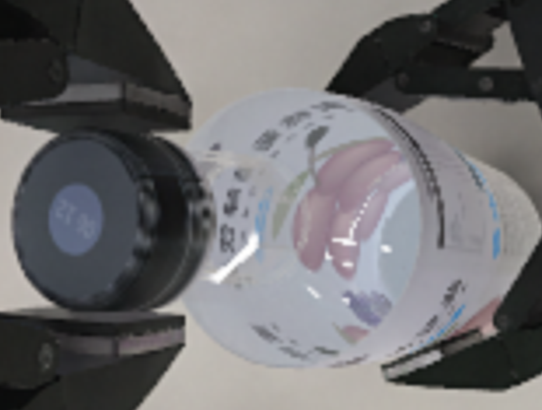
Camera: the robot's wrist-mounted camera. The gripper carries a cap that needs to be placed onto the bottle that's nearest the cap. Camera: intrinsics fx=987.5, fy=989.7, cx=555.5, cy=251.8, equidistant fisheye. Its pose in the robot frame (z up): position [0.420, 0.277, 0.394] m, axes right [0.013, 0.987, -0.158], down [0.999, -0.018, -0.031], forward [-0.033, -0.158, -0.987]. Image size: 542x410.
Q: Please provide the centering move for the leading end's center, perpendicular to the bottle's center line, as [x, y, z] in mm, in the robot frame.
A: [-2.3, 4.7, 0.0]
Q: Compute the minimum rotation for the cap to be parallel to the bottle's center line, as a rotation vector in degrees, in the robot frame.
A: [0, -1, 0]
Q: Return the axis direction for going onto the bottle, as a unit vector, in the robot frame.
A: [0.00, 0.00, -1.00]
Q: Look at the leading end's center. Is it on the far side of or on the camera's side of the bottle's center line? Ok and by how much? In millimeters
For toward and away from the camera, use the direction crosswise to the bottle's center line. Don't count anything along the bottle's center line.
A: 4 mm to the far side
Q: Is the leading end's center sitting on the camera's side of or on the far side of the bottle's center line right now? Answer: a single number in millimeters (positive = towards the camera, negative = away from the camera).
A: -4
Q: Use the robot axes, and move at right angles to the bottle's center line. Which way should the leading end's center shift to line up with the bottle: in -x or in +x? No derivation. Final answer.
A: -x
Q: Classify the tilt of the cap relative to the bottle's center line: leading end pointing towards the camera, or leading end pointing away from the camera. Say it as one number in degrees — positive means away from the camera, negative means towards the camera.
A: -0.1
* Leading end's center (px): x=142, y=222
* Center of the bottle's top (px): x=202, y=214
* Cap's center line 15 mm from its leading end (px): x=94, y=219
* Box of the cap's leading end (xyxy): [73, 135, 217, 311]
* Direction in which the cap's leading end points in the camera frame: [0.16, 0.01, 0.99]
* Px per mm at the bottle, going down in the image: 5.3
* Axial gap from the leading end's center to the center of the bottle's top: 14 mm
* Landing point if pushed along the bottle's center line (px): x=181, y=227
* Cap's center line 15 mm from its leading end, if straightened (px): x=94, y=217
